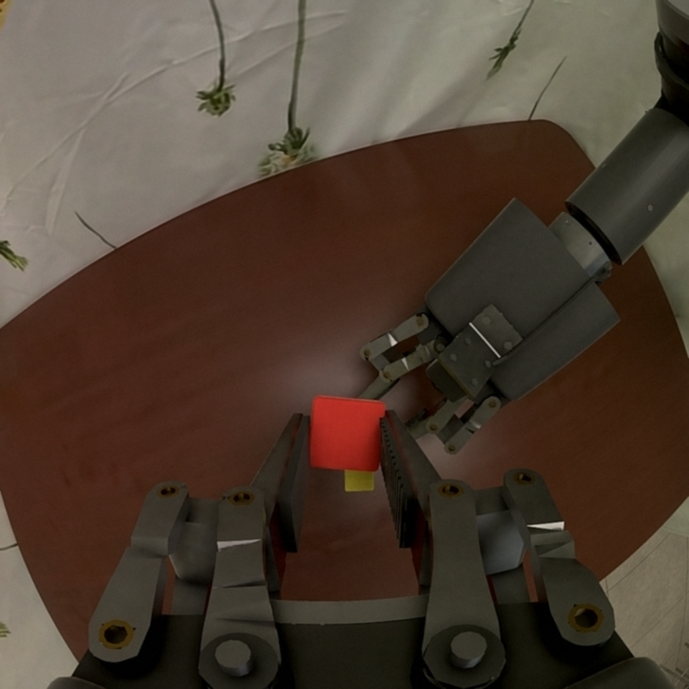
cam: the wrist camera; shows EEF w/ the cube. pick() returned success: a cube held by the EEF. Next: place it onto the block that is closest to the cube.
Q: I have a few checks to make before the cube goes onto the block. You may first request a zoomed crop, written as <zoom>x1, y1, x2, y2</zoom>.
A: <zoom>240, 310, 450, 520</zoom>
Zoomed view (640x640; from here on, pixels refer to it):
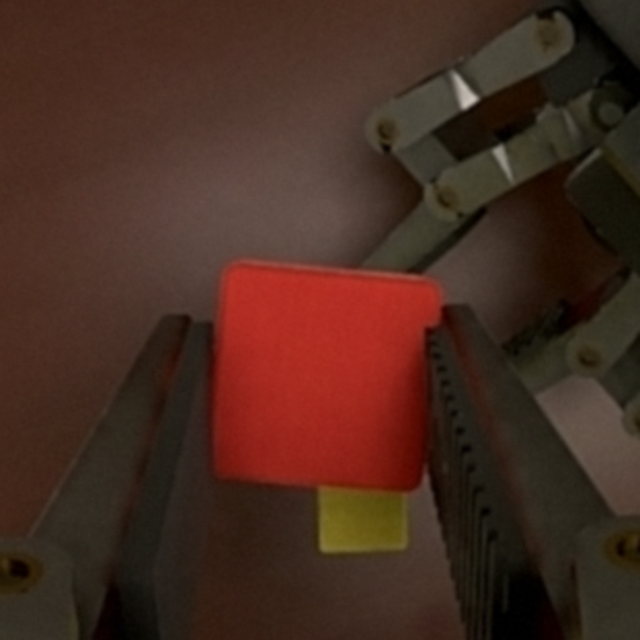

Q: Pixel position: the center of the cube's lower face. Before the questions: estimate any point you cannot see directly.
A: (322, 367)

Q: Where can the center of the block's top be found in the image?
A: (361, 463)

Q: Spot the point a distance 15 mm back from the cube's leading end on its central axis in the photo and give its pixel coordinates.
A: (323, 381)

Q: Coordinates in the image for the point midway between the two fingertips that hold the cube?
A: (318, 384)

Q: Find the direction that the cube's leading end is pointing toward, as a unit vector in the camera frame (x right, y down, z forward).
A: [0.00, 0.13, 0.99]

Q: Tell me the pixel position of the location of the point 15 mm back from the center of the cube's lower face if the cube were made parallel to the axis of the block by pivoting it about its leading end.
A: (322, 374)

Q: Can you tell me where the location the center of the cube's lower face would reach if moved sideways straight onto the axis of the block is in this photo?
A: (361, 466)

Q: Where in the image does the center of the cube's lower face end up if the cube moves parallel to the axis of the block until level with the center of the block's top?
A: (322, 366)

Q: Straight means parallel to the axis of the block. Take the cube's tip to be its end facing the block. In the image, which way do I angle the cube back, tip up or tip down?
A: Tip down

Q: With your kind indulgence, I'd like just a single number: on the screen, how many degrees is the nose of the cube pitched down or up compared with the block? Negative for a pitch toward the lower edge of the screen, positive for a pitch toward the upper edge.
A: +3°

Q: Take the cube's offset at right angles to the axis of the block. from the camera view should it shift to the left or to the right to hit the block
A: to the right

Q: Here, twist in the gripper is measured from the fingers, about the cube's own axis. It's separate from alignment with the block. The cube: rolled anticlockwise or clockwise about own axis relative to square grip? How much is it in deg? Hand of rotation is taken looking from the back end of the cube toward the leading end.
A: clockwise, 7 degrees

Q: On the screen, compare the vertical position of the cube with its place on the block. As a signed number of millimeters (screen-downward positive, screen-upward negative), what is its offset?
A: -15 mm

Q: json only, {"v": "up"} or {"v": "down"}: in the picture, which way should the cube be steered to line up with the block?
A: {"v": "down"}

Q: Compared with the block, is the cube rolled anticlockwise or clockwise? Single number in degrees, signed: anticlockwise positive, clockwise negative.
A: -7

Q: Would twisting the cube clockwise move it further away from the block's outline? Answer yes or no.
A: Yes
